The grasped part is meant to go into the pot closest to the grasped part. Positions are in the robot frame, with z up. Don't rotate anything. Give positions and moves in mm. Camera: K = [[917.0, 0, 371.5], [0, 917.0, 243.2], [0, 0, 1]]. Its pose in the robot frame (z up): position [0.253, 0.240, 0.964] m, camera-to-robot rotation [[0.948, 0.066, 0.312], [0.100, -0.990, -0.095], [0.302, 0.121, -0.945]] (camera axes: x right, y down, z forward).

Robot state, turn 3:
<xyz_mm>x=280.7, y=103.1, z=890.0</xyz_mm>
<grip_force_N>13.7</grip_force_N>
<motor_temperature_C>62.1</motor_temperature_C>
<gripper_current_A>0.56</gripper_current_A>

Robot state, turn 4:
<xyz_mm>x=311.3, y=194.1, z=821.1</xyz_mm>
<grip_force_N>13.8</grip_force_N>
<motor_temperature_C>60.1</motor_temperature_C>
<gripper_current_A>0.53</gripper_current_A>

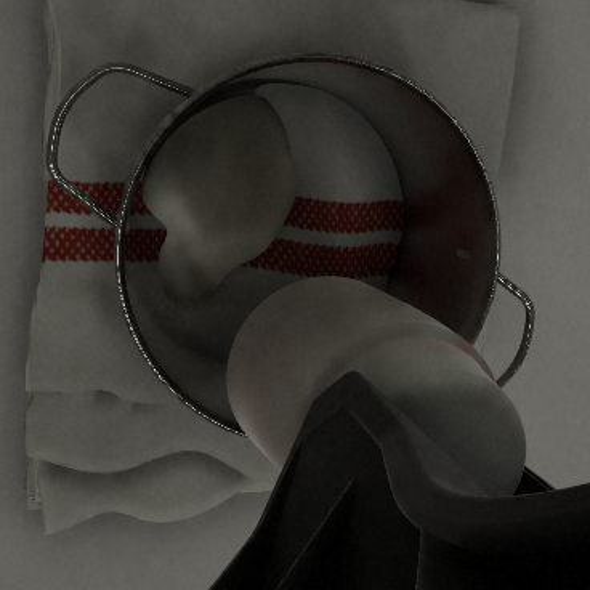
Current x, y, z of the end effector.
x=311.3, y=194.1, z=821.1

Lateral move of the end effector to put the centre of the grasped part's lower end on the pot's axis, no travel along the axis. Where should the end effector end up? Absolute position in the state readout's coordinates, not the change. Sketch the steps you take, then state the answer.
Now at x=311.3, y=194.1, z=821.1
Move by x=-0.9, y=25.6, z=0.0
x: 311.3 - 0.9 = 310.4
y: 194.1 + 25.6 = 219.7
z: 821.1 + 0.0 = 821.1
=> x=310.4, y=219.7, z=821.1
